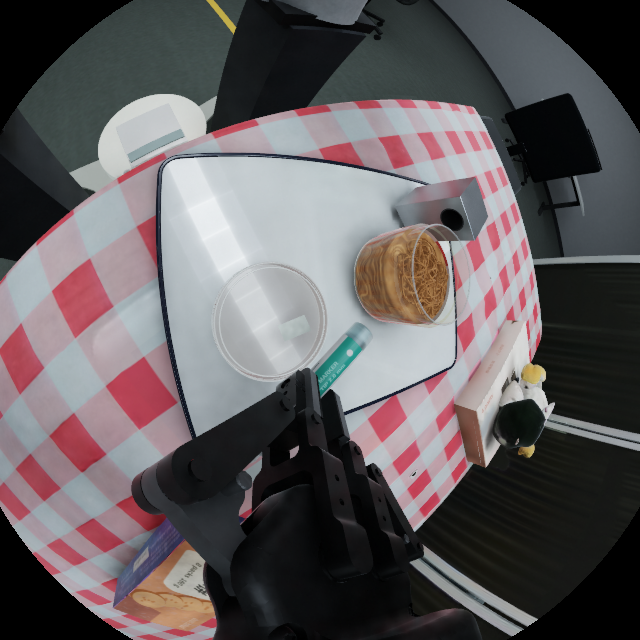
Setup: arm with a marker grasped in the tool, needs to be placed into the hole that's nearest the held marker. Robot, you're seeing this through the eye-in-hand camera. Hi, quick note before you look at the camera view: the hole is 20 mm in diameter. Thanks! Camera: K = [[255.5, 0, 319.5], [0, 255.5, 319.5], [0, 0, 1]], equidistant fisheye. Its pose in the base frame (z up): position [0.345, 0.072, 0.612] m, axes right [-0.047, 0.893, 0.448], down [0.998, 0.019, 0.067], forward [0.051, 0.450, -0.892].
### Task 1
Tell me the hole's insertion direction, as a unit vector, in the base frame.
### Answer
[-0.71, 0.70, 0.00]

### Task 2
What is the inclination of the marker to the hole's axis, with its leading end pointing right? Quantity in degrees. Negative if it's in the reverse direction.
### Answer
1

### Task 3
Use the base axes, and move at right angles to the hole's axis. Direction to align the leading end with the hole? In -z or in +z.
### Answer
+z

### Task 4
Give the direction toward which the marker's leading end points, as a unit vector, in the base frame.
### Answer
[-0.73, 0.69, 0.06]

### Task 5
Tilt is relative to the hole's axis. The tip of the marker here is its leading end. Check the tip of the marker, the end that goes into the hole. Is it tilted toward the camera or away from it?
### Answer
Toward the camera

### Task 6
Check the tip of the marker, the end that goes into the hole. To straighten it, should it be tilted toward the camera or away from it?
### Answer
Away from it

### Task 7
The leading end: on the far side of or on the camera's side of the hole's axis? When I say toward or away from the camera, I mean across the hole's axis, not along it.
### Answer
far side

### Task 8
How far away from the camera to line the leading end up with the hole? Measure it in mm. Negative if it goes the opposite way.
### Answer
-7.4
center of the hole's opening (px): (451, 219)
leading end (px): (364, 329)
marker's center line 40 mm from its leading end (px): (321, 377)
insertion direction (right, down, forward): [0.66, -0.70, 0.28]
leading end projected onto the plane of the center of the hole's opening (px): (448, 224)
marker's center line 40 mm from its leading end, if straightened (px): (322, 378)
